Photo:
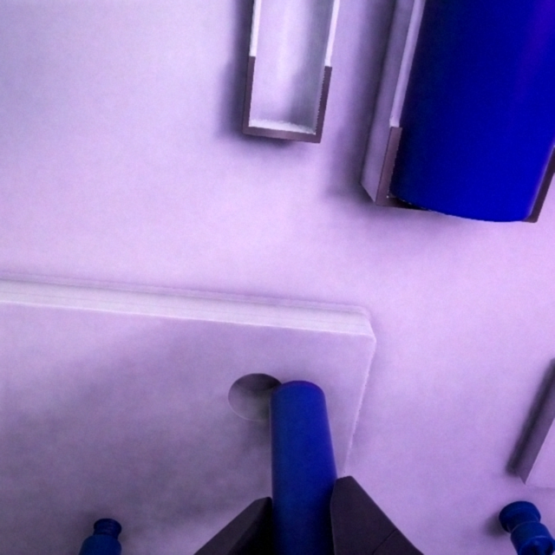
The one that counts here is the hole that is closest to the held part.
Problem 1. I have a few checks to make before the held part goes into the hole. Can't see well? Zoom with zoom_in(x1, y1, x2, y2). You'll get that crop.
zoom_in(170, 235, 490, 555)
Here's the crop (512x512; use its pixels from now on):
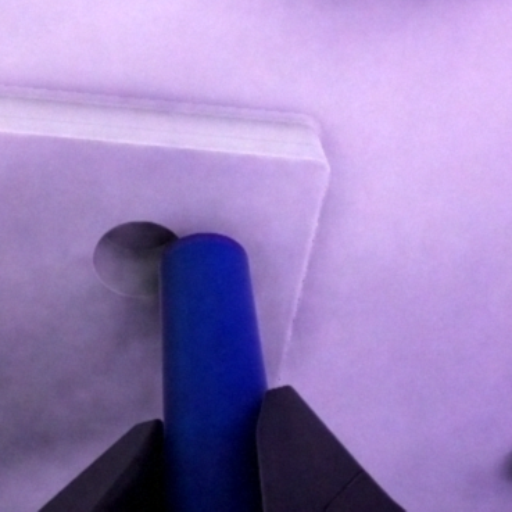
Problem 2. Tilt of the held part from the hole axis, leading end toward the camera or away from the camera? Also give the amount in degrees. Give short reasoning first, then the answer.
If it were straight, the held part would be seen about 39° from end-on
It's seen about 47° from end-on
Its back end leans 47 - 39 = 8° away from the camera, so its leading end points toward the camera
Answer: toward, 8°
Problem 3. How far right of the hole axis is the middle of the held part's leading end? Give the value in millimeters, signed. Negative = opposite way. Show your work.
Leading end at (203, 263), hole at (139, 260)
Gap along the axis ≈ 3.1 mm
Pushed straight in, it lands at (202, 252)
Its miss has a component of 63.0 px right
Scale that way ≈ 5.51 px/mm
Offset = 63.0 / 5.51 = 11.4 mm
Answer: 11.4
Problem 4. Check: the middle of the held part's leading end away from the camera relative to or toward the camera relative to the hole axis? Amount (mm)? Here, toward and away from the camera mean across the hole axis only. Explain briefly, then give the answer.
Leading end at (203, 263), hole at (139, 260)
Gap along the axis ≈ 3.1 mm
Pushed straight in, it lands at (202, 252)
Its miss has a component of 5.1 px toward the camera
Scale that way ≈ 4.45 px/mm
Offset = 5.1 / 4.45 = 1.1 mm
Answer: toward, 1.1 mm
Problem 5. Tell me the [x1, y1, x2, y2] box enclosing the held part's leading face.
[158, 230, 248, 293]
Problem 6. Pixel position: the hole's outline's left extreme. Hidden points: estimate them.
(93, 262)
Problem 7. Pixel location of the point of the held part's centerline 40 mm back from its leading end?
(223, 483)
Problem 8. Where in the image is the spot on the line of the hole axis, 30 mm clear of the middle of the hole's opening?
(138, 390)
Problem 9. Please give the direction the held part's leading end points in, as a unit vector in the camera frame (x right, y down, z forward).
[-0.03, -0.54, 0.84]
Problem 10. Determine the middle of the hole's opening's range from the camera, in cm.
14.9 cm
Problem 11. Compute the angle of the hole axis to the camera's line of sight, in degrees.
39°
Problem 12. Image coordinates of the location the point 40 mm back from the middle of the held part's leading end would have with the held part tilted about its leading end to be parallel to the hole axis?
(223, 458)
